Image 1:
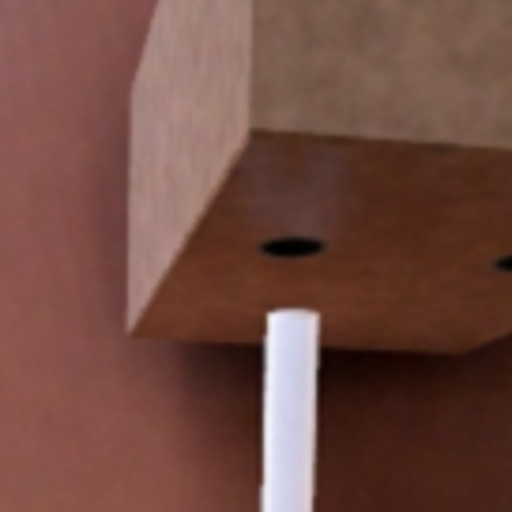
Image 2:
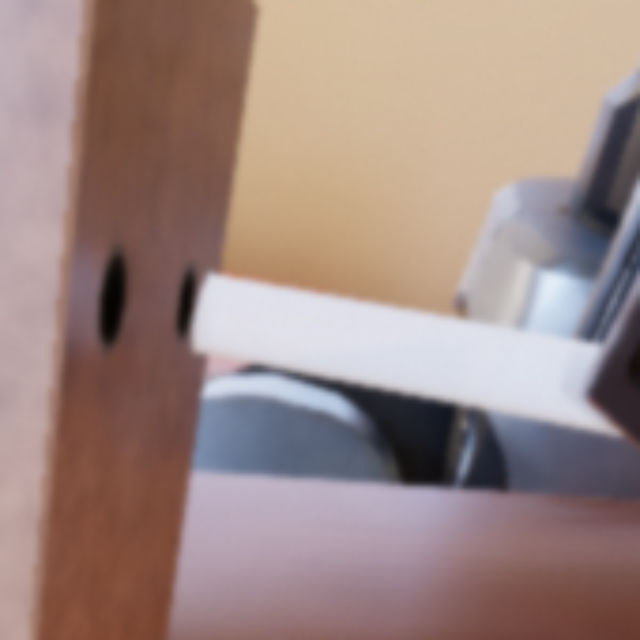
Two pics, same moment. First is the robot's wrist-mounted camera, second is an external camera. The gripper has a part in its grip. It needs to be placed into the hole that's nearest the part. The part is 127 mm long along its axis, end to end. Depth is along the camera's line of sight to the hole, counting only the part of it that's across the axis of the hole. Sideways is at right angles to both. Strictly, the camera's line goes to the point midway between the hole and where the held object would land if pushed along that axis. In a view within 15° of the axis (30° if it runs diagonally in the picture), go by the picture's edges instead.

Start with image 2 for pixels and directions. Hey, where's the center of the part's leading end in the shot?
(202, 313)
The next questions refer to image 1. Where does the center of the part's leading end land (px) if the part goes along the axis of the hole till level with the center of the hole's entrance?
(294, 248)
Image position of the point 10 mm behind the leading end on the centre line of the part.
(290, 412)
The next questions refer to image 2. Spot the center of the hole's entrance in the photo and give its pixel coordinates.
(113, 301)
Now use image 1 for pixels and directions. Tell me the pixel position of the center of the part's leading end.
(292, 314)
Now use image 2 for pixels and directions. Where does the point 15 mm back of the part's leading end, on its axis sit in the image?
(409, 352)
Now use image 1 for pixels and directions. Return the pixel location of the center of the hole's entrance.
(292, 248)
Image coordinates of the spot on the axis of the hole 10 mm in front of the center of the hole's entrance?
(290, 345)
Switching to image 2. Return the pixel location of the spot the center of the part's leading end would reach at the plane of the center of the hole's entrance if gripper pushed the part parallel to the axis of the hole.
(113, 303)
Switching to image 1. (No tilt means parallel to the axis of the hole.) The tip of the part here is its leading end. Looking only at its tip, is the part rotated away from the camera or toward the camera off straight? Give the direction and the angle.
Toward the camera, 4.0°
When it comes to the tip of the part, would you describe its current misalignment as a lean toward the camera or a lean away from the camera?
Toward
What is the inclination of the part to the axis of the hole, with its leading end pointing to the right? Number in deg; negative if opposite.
0.3
